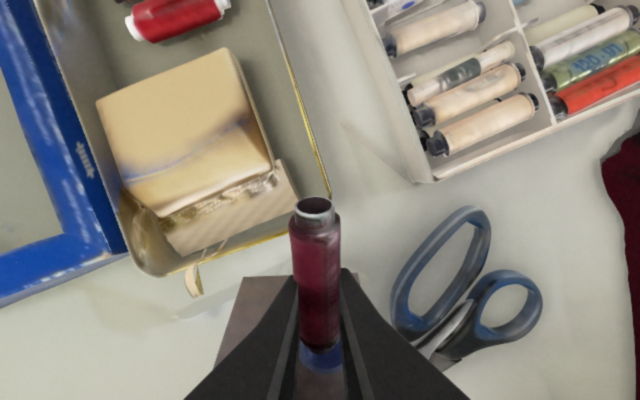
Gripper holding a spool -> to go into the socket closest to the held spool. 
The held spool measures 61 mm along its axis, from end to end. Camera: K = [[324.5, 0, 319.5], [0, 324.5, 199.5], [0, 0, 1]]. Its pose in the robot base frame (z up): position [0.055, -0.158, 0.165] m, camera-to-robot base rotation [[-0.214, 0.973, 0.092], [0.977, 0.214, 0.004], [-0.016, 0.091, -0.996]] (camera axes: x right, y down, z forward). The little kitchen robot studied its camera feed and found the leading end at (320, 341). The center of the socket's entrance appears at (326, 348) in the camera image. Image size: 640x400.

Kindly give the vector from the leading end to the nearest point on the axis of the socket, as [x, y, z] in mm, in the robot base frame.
[0.3, 2.3, 2.4]
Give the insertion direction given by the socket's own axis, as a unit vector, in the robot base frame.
[0.91, 0.24, -0.34]
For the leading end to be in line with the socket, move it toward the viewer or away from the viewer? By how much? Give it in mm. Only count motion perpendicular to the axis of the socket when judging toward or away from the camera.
3 mm toward
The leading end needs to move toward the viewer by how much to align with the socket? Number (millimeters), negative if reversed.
3
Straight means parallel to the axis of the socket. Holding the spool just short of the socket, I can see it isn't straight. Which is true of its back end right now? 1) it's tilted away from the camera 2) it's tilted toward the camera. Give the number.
2
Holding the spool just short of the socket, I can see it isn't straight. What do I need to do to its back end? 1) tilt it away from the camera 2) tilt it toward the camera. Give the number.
1
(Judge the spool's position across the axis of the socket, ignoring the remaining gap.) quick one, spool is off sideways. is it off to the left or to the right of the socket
to the left
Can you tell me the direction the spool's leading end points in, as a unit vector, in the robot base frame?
[0.89, 0.22, -0.40]
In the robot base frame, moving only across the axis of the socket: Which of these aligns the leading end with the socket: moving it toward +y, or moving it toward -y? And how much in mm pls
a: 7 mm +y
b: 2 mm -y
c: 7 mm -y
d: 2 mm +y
d
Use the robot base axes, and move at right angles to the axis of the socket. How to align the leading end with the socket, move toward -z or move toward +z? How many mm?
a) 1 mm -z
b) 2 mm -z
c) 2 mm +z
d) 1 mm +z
c
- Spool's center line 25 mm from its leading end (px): (318, 293)
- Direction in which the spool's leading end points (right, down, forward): [0.03, 0.88, 0.48]
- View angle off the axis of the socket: 41°
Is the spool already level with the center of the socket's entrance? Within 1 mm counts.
Yes
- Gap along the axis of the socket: 1 mm
